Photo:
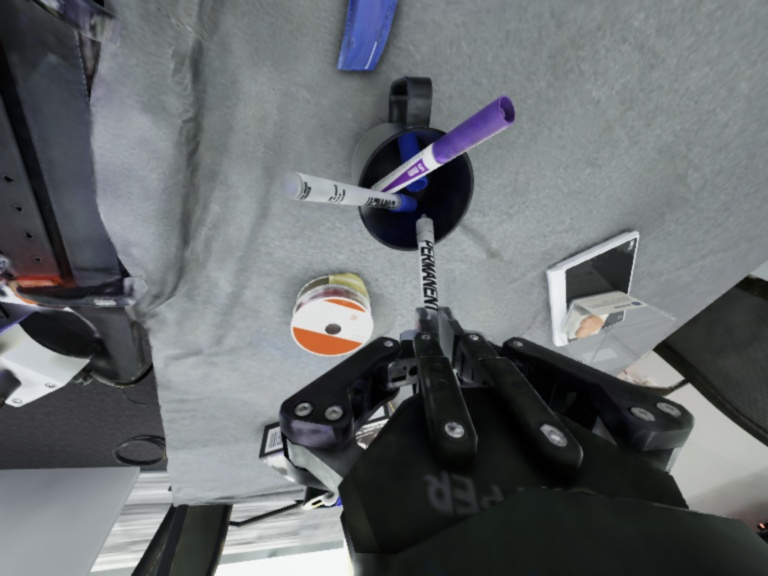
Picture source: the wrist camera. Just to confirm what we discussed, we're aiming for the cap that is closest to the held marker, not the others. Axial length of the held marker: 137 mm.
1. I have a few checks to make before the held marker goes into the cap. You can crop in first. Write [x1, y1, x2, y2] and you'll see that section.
[330, 150, 470, 290]
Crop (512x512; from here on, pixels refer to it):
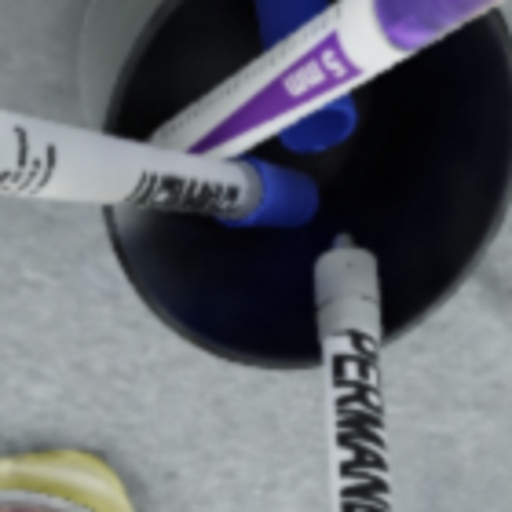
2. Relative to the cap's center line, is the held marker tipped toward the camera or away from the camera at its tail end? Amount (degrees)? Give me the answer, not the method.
toward, 11 degrees
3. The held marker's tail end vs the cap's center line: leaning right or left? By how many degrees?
left, 7 degrees
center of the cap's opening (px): (318, 129)
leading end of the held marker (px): (343, 235)
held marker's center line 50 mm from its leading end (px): (357, 447)
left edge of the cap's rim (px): (286, 139)
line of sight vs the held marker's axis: 54 degrees
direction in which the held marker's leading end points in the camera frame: [0.00, -0.93, 0.36]
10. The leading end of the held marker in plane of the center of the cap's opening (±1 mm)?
no
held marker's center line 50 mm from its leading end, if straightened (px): (391, 457)
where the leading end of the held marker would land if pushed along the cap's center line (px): (320, 132)
